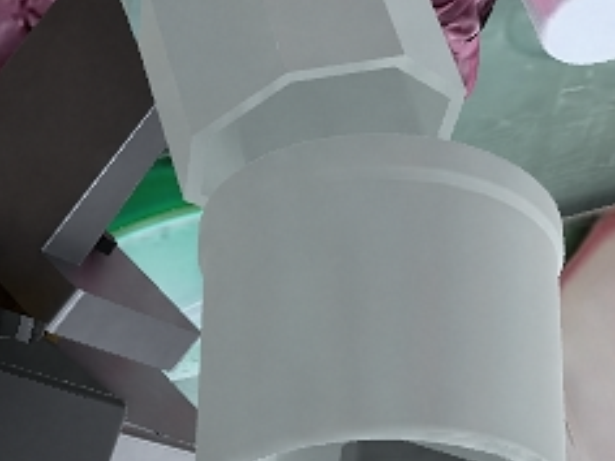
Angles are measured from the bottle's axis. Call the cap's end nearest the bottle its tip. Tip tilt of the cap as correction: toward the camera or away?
As correction, the tip should be tilted 6° toward the camera.

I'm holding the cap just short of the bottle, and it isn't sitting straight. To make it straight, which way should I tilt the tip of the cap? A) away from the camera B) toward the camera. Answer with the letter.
B

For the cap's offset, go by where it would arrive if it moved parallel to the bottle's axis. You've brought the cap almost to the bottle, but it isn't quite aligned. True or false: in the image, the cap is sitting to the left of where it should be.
False

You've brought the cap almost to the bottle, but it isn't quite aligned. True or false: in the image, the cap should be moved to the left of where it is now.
True

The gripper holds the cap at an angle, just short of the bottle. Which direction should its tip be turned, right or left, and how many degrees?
Left, 17 degrees

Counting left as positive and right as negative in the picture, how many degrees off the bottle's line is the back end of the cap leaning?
17°

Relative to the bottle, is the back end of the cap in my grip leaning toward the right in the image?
No

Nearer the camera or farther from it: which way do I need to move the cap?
Nearer the camera.

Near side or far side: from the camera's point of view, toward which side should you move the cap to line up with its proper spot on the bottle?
Near side
